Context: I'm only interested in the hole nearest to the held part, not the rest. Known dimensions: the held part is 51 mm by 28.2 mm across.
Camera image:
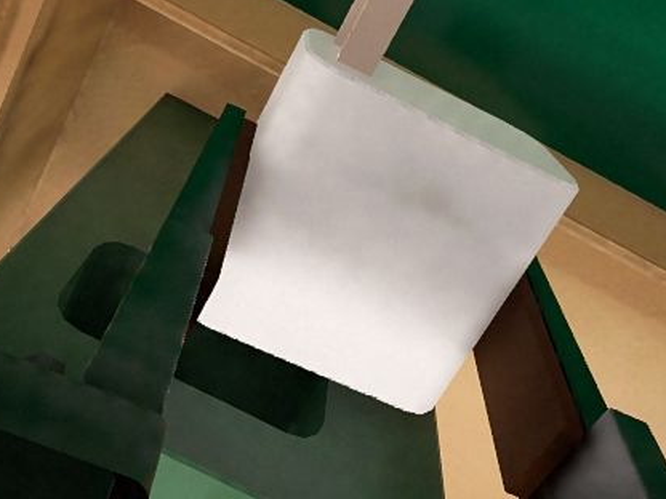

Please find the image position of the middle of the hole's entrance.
(204, 331)

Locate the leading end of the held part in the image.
(307, 325)

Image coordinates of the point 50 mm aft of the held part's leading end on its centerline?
(439, 100)

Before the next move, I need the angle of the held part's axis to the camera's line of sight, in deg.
61°

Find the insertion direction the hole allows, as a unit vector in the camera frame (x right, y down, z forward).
[-0.46, 0.83, 0.31]

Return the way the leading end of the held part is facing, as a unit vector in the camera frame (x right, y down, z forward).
[-0.46, 0.85, 0.26]

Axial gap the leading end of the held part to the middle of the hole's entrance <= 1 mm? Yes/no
No

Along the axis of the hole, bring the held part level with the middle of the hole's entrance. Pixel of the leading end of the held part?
(286, 359)

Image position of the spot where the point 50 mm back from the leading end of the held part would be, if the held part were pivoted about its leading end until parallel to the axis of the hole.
(444, 105)

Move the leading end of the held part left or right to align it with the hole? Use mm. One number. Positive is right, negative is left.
-16

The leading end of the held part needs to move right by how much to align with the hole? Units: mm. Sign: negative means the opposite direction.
-16

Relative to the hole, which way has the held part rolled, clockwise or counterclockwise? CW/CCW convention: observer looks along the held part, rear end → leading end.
Counterclockwise

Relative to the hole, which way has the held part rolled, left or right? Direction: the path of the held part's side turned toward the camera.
Right

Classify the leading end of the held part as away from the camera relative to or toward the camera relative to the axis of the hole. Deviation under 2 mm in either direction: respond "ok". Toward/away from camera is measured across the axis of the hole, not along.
Away

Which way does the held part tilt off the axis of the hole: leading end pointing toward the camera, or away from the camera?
Toward

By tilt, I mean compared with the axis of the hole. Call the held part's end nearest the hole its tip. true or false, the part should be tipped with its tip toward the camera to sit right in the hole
false

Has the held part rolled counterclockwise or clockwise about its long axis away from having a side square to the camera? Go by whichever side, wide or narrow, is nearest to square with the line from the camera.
Counterclockwise
